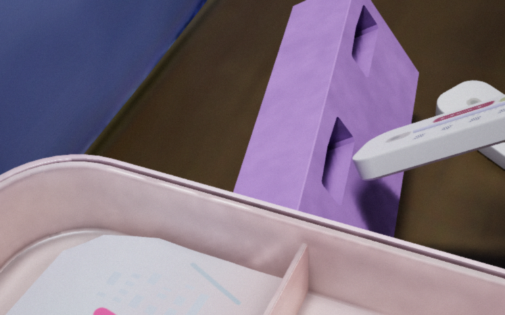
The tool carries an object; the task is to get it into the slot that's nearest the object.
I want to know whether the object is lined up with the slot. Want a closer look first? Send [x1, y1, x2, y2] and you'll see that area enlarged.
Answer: [245, 0, 505, 260]
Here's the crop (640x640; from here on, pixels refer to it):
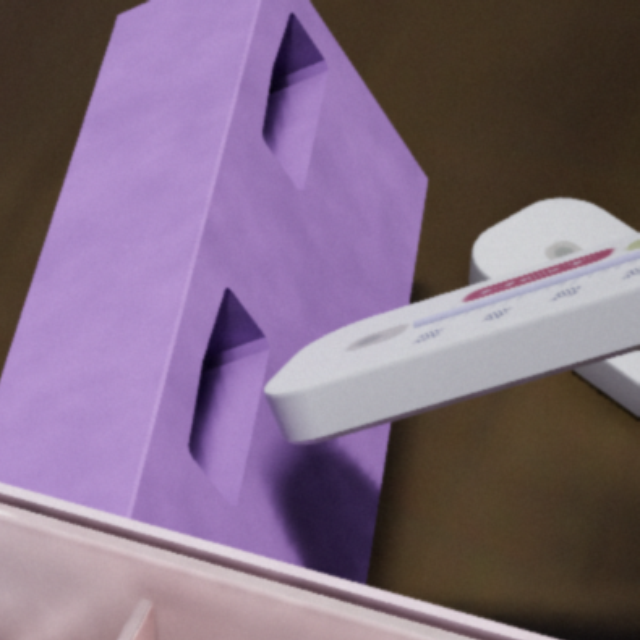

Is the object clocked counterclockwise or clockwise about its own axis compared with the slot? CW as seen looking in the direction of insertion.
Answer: Clockwise

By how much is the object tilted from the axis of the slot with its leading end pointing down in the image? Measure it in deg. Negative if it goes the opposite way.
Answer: -1.4

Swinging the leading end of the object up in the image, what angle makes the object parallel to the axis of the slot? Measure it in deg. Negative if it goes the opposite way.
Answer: -1.4

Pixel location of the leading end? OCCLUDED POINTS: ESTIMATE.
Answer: [288, 395]

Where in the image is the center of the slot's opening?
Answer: [228, 392]

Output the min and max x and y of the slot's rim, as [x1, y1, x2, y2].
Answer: [188, 290, 269, 504]

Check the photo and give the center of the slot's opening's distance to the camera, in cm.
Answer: 35.5 cm

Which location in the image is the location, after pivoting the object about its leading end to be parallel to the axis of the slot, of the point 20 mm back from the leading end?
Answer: [412, 354]

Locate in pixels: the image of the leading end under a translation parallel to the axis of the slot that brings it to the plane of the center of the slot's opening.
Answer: [240, 411]
